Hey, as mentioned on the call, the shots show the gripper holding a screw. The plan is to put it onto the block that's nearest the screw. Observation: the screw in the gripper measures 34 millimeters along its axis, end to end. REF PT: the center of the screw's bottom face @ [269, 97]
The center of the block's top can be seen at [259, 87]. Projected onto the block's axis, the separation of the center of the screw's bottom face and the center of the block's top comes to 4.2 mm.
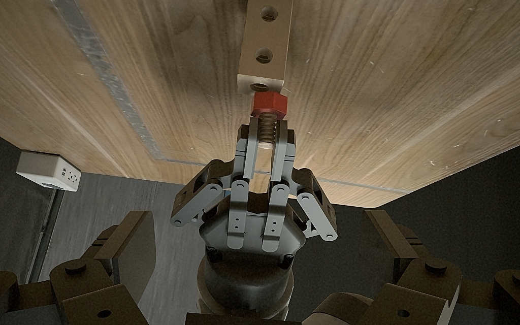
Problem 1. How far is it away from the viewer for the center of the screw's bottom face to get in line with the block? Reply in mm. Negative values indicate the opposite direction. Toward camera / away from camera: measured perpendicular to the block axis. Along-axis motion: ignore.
-5
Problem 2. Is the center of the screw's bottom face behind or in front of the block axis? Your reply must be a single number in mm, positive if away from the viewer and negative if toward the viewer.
5
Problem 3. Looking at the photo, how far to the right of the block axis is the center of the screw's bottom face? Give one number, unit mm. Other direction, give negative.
8
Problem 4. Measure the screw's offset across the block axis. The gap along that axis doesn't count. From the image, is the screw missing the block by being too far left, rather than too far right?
No
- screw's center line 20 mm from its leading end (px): [267, 126]
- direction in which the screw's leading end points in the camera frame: [0.09, -0.97, 0.24]
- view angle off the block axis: 66°
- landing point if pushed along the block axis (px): [270, 92]
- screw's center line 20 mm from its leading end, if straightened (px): [266, 126]
